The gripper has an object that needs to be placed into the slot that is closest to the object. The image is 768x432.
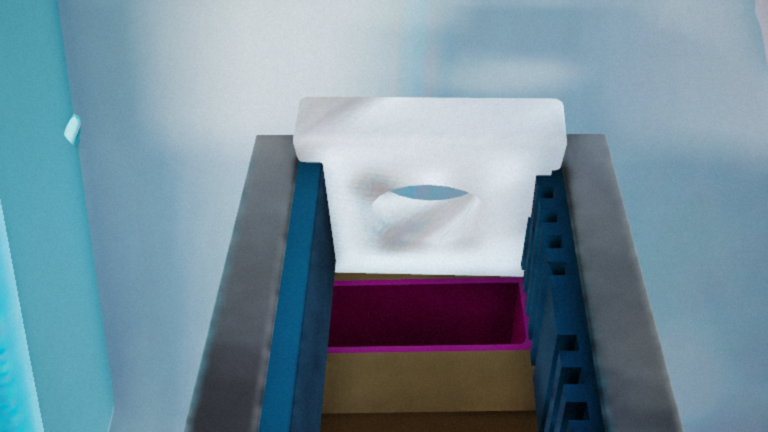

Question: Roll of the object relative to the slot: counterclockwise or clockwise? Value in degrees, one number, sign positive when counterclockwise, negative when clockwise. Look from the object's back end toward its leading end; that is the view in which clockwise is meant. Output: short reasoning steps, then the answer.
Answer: Across its leading end, its midline runs from x=328, y=255 to x=531, y=259
Matched to the slot, that would run from x=328, y=260 to x=531, y=254
So it's rolled about 3° clockwise
Answer: -3
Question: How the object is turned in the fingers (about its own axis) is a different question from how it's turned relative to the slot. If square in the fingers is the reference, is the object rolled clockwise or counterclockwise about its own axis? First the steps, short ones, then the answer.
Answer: Across its leading end, its midline runs from x=328, y=255 to x=531, y=259
Square in the fingers, that would run from x=328, y=257 to x=531, y=257
So it's rolled about 2° clockwise
Answer: clockwise
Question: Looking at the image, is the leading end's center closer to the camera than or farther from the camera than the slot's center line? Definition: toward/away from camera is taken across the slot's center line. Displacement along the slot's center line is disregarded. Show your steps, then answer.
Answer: Leading end at x=429, y=257, slot at x=408, y=314
Gap along the axis ≈ 18.0 mm
Pushed straight in, it lands at x=428, y=331
Its miss has a component of 17.2 px closer to the camera
Scale that way ≈ 4.88 px/mm
Offset = 17.2 / 4.88 = 3.5 mm
Answer: closer
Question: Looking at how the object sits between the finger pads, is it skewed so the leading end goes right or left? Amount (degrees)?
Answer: 0°
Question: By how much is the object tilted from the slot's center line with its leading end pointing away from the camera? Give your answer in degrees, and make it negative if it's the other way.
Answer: 6
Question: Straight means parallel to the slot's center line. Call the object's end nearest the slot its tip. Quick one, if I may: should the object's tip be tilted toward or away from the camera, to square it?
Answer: Toward
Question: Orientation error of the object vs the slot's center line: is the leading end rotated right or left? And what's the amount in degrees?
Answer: right, 1°
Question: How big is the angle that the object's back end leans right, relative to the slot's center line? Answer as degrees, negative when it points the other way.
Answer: -1
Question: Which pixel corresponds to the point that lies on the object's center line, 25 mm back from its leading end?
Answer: x=429, y=142
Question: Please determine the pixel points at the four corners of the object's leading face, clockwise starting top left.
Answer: x=330, y=236, x=530, y=240, x=532, y=279, x=326, y=275
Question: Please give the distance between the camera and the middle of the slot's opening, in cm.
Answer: 14.6 cm
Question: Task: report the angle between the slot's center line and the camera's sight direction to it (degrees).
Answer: 38°
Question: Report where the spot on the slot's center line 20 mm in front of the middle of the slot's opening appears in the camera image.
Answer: x=408, y=230
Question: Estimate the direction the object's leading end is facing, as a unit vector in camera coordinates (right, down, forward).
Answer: [0.04, 0.62, 0.79]
